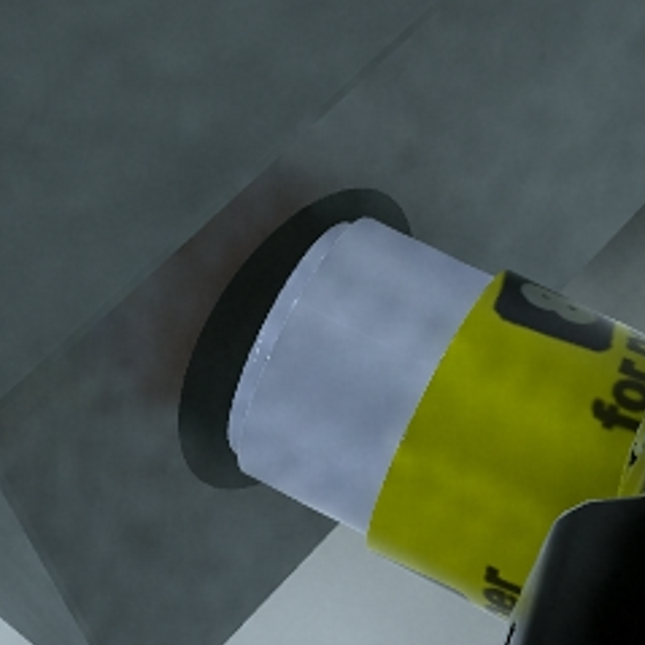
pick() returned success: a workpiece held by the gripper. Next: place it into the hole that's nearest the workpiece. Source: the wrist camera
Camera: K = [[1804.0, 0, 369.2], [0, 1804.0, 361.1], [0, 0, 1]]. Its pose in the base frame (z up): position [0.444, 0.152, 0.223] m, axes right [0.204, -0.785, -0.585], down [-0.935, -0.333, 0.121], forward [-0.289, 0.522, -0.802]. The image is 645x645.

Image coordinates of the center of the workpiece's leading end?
x=288, y=336
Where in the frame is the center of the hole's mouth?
x=301, y=342
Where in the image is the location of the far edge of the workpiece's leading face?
x=309, y=354
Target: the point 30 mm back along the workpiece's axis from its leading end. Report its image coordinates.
x=574, y=478
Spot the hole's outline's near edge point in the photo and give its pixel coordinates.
x=223, y=291
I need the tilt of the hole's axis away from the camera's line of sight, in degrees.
60°
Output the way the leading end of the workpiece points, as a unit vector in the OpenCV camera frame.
[-0.88, -0.44, 0.17]
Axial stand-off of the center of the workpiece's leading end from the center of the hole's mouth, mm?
4.1 mm
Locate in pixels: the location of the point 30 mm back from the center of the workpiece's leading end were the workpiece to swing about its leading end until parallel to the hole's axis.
x=538, y=497
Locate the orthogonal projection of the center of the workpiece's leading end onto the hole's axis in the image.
x=331, y=361
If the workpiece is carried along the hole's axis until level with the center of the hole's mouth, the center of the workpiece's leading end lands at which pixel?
x=257, y=316
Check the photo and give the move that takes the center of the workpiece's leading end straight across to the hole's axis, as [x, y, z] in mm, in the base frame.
[-4.0, 0.6, -8.9]
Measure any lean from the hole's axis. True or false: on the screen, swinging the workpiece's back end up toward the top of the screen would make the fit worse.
True
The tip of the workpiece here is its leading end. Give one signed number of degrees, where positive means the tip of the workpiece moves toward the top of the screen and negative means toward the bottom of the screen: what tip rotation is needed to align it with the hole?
6
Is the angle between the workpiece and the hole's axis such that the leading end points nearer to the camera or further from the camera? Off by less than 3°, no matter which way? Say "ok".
nearer
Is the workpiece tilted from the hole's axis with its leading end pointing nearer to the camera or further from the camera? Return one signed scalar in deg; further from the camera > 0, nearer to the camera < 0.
-18
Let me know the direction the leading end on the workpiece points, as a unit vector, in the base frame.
[0.18, 0.93, 0.32]
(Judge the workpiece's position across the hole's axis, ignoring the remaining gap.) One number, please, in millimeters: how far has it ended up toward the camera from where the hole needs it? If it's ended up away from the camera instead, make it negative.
+9.7 mm
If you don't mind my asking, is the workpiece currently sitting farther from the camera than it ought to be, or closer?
closer
